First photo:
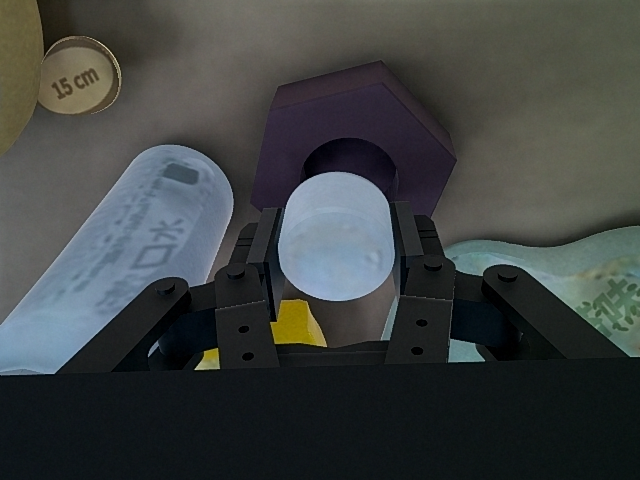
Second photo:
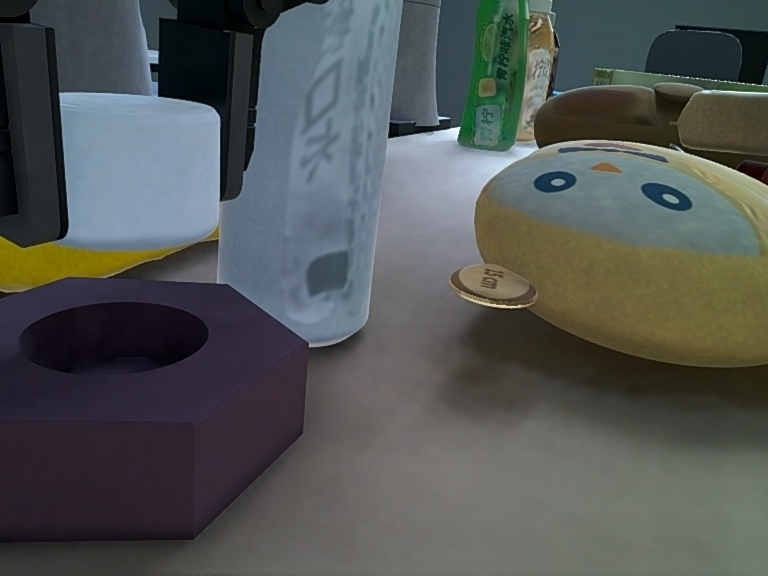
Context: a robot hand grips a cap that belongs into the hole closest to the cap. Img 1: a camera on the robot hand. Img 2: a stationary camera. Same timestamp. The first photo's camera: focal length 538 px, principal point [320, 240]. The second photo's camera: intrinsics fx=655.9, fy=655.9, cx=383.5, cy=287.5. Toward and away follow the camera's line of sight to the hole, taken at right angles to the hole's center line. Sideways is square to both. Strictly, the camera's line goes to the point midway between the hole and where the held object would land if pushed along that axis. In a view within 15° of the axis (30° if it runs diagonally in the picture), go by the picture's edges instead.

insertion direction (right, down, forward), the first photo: [0.07, -0.58, 0.81]
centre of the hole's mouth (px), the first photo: [348, 183]
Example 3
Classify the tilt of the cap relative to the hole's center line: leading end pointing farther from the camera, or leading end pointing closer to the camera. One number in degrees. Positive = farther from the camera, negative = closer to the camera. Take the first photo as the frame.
0
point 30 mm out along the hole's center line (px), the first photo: [346, 226]
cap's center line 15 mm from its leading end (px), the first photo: [336, 241]
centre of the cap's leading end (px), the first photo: [337, 217]
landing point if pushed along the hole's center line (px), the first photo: [340, 183]
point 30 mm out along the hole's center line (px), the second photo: [112, 199]
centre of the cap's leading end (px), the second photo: [127, 224]
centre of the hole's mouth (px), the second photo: [117, 334]
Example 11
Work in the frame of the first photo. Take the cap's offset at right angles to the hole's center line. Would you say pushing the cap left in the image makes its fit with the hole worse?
Yes
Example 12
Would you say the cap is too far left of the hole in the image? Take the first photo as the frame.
Yes
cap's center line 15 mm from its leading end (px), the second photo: [124, 153]
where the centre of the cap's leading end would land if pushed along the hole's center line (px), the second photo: [130, 330]
